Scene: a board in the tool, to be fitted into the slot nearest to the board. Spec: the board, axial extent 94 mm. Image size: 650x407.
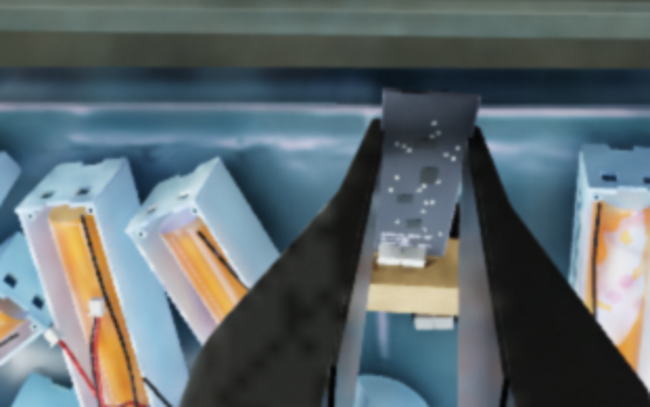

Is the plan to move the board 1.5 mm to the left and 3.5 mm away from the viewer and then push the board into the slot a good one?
Not yet. Tilt the board's back end 4° to the left, pivoting on its leading end. Then make that move, and push it straight in.
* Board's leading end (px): (408,258)
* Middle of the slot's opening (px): (403,263)
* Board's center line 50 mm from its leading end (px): (419,188)
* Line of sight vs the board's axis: 19°
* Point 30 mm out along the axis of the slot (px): (400,224)
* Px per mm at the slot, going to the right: 3.4
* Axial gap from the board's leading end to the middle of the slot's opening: 13.0 mm
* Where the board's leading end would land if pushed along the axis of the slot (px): (409,274)
